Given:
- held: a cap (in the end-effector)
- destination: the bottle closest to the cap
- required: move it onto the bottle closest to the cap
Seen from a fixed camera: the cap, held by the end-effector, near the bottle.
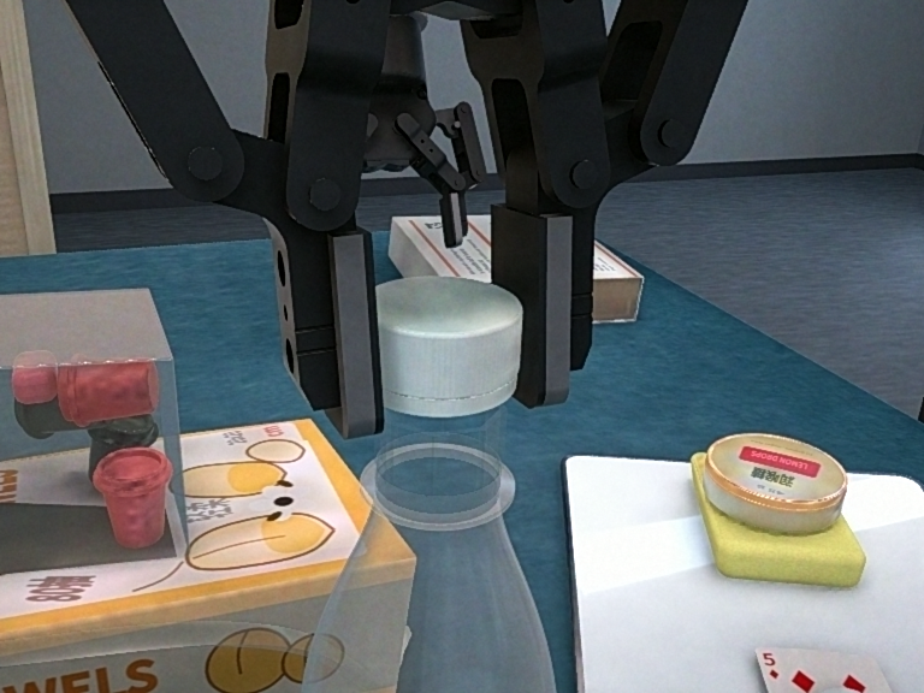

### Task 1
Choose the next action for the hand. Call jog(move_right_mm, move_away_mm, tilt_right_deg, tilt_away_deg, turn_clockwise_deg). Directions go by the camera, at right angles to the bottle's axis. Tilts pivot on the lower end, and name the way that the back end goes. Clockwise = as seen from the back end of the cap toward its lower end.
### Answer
jog(0.6, -2.9, 1, 1, 0)
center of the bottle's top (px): [440, 404]
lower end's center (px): [438, 381]
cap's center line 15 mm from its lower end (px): [439, 309]
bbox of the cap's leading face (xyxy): [359, 349, 516, 418]
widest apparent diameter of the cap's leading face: 157 px
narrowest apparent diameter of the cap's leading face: 68 px
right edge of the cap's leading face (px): [516, 383]
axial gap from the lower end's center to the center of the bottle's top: 3.7 mm
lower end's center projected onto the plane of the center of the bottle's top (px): [437, 398]
